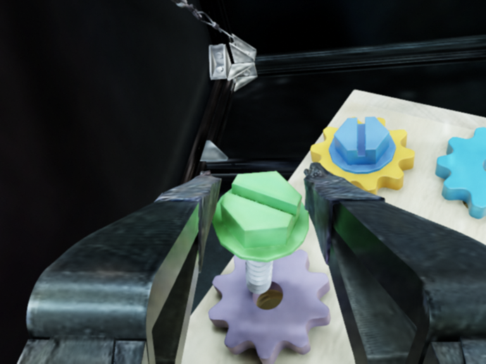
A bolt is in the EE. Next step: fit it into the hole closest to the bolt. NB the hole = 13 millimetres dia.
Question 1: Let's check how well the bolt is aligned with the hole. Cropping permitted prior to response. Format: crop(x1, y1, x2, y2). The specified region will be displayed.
crop(190, 210, 310, 330)
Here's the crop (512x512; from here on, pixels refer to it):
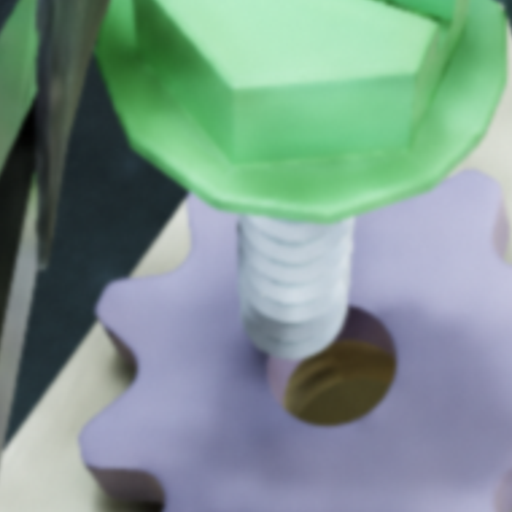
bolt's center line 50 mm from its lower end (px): (302, 30)

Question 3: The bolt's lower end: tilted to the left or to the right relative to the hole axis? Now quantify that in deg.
left, 11.1°

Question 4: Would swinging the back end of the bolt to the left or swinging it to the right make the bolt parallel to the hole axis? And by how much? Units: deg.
left, 11.1°
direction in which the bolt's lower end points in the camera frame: [0.01, 0.64, 0.77]

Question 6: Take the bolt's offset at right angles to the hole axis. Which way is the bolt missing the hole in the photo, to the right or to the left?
It's missing it to the left.

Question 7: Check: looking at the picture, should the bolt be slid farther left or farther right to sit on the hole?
Farther right
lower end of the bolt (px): (292, 312)
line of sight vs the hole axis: 27.7°

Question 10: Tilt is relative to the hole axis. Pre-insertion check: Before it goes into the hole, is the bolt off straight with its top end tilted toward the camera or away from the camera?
Its top end is tilted 5.0° toward the camera.

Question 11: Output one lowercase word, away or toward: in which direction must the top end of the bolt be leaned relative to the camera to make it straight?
away

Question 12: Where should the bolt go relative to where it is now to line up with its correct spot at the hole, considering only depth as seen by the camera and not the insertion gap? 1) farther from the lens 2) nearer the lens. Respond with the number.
2
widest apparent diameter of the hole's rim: 130 px
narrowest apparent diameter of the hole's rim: 118 px
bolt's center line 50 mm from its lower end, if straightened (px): (174, 30)
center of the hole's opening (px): (331, 363)
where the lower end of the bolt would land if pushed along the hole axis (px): (299, 329)
